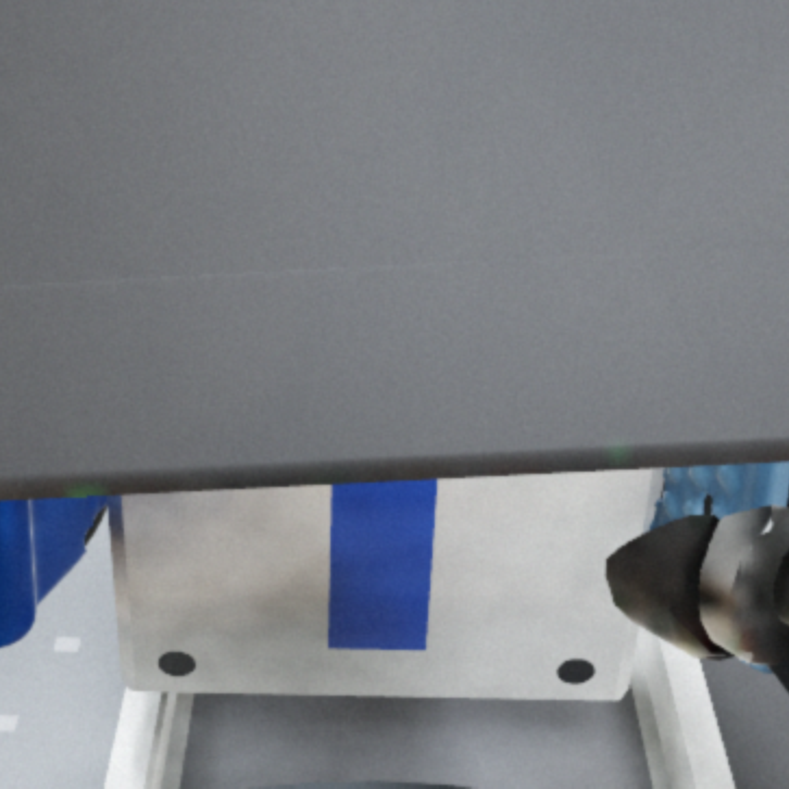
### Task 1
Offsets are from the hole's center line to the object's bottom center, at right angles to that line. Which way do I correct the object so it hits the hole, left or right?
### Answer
right
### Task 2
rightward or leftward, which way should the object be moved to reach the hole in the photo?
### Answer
rightward
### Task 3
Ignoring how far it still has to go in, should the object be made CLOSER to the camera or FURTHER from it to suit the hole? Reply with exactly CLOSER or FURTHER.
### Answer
CLOSER
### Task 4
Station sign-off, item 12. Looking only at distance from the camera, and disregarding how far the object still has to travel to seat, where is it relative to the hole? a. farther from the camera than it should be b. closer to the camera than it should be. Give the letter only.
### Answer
a
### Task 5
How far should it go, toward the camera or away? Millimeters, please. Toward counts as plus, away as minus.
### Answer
+11.2 mm
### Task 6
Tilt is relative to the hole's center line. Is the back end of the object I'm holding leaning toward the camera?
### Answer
Yes.
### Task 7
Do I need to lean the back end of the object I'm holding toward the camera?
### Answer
No.
